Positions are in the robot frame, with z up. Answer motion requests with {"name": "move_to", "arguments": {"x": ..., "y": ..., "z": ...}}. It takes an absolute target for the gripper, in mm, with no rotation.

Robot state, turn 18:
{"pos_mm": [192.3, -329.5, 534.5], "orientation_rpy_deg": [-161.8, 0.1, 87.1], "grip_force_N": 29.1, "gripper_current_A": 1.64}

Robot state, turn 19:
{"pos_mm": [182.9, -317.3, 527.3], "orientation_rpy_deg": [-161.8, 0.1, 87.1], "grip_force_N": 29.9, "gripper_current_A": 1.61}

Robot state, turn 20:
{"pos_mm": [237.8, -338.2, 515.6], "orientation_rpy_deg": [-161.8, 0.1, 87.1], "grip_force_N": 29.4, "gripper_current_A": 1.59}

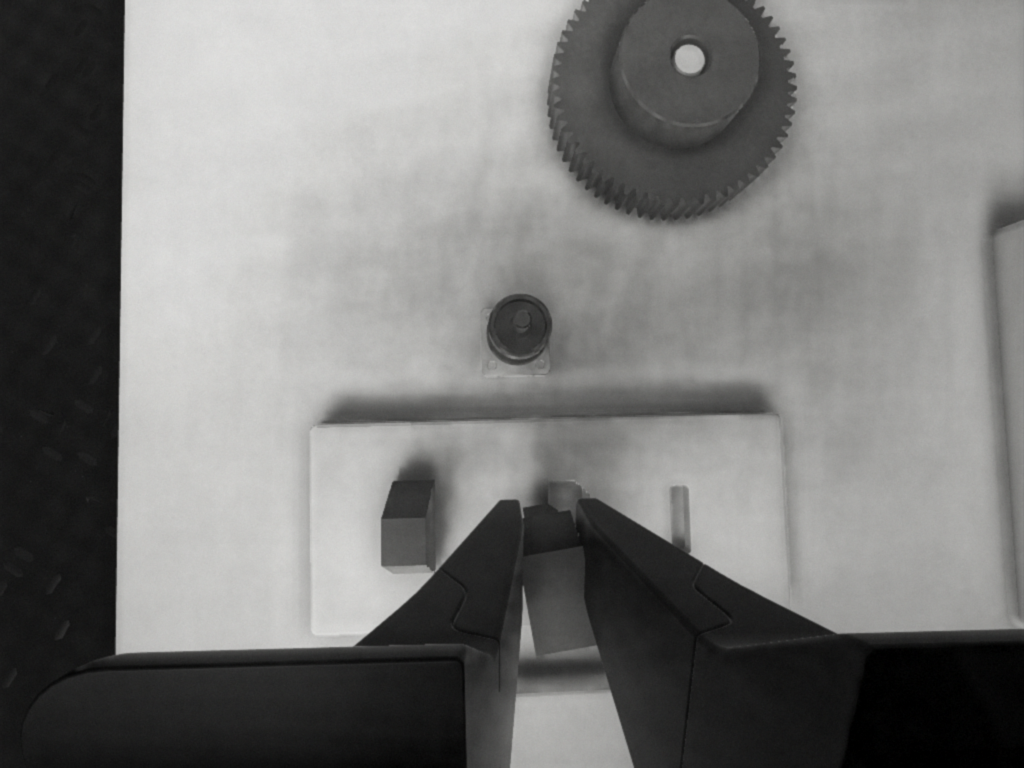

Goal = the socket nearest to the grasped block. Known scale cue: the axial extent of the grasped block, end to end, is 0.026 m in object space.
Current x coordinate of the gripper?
237.8 mm
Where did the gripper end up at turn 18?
[192.3, -329.5, 534.5]
